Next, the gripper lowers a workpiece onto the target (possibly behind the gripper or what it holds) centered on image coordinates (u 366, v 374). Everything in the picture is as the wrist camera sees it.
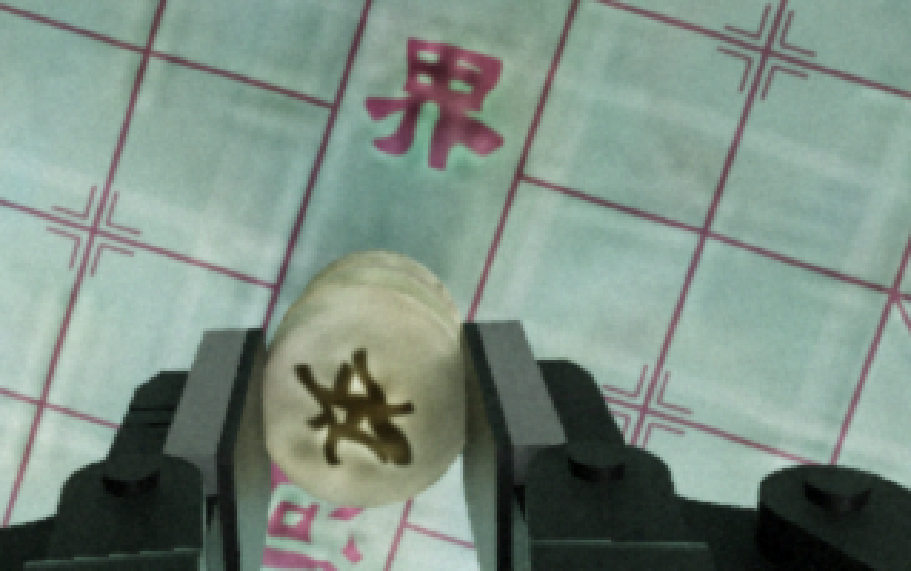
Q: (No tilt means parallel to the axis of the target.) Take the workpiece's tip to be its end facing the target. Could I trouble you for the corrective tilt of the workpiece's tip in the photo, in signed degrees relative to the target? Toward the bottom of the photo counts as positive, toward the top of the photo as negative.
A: +8°
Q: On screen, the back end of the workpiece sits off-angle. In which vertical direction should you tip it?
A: Up
